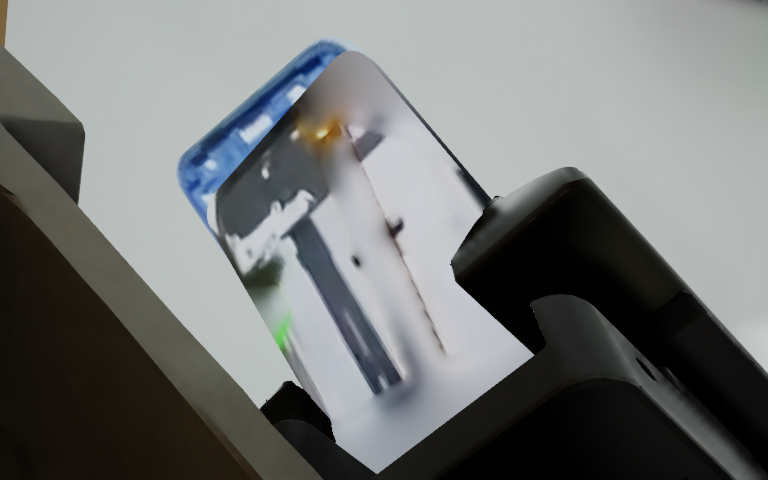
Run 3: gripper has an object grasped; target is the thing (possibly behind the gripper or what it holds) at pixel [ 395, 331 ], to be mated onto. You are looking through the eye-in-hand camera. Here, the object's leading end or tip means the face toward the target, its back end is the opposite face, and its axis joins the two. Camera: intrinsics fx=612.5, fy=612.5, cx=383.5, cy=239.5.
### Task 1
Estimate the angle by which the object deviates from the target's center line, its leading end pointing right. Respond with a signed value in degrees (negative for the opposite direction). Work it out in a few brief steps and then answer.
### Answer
Leading end at [418, 331]
10 mm back along its center line: [402, 333]
If it were straight, that would be at [405, 344]
The difference has a component of 4.0 px left
At about 3.78 px/mm, that's 4.0 / 3.78 = 1.1 mm
Its back end leans asin(1.1 / 10) = 6° that way, so its leading end points right
Answer: 6
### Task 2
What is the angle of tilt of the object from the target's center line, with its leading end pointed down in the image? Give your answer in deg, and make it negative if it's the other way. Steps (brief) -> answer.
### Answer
Leading end at [418, 331]
10 mm back along its center line: [402, 333]
If it were straight, that would be at [405, 344]
The difference has a component of 9.7 px up in the image
At about 3.71 px/mm, that's 9.7 / 3.71 = 2.6 mm
Its back end leans asin(2.6 / 10) = 15° that way, so its leading end points down in the image
Answer: 15
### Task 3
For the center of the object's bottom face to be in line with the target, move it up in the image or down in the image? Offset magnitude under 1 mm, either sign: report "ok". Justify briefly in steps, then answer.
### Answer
Leading end at [418, 331], target at [395, 331]
Gap along the axis ≈ 23.0 mm
Pushed straight on, it lands at [441, 304]
Its miss has a component of 32.7 px up in the image
Scale that way ≈ 3.07 px/mm
Offset = 32.7 / 3.07 = 10.7 mm
Answer: down
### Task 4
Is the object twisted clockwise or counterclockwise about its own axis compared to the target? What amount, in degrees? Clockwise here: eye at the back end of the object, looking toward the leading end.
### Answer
9° counterclockwise
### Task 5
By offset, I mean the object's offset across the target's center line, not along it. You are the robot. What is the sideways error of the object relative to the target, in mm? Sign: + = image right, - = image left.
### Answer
+14.9 mm
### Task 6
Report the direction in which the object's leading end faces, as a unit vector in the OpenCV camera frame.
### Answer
[0.44, 0.06, 0.89]
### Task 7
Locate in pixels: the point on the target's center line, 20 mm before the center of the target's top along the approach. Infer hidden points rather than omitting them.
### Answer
[371, 355]
